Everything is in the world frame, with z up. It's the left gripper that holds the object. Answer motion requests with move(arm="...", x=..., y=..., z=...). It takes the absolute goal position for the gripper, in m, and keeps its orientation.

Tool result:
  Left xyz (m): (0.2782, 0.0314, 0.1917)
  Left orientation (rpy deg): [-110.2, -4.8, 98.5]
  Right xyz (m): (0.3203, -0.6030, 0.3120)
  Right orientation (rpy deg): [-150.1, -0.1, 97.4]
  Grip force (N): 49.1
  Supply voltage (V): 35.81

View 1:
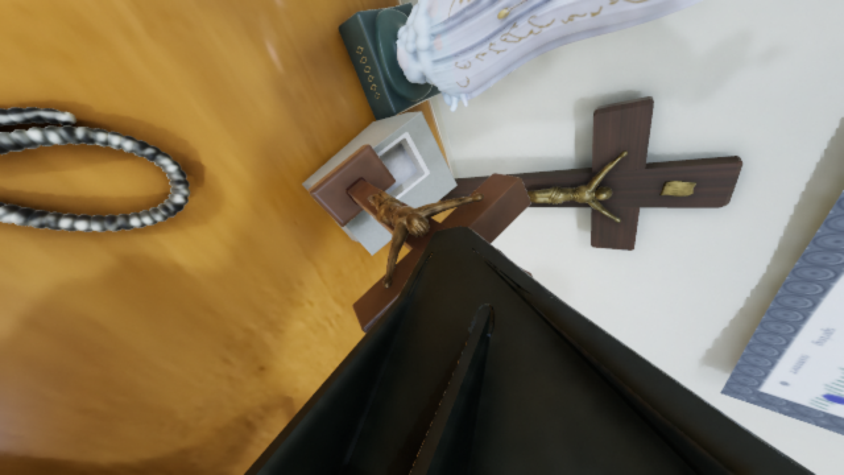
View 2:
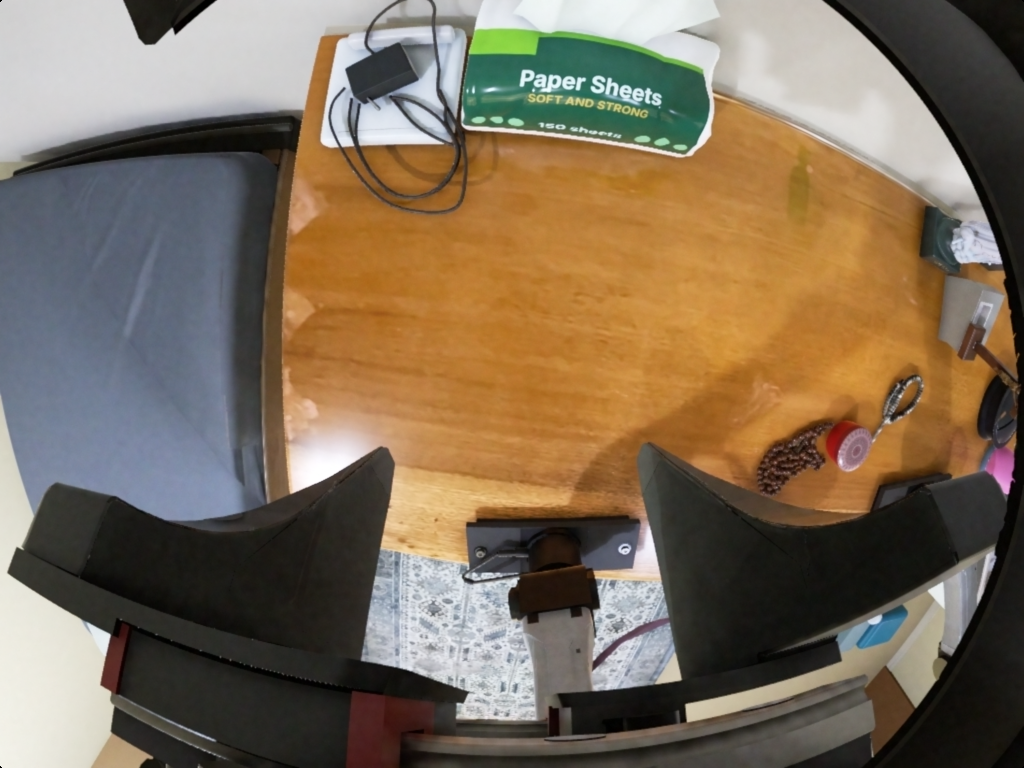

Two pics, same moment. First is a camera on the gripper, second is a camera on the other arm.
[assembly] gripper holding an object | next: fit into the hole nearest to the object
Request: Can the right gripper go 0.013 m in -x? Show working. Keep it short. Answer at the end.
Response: Now at (0.3203, -0.6030, 0.3120)
Move by (-0.0130, 0.0000, 0.0000)
x: 0.3203 - 0.0130 = 0.3073
y: -0.6030 + 0.0000 = -0.6030
z: 0.3120 + 0.0000 = 0.3120
Answer: move(arm="right", x=0.3073, y=-0.6030, z=0.3120)
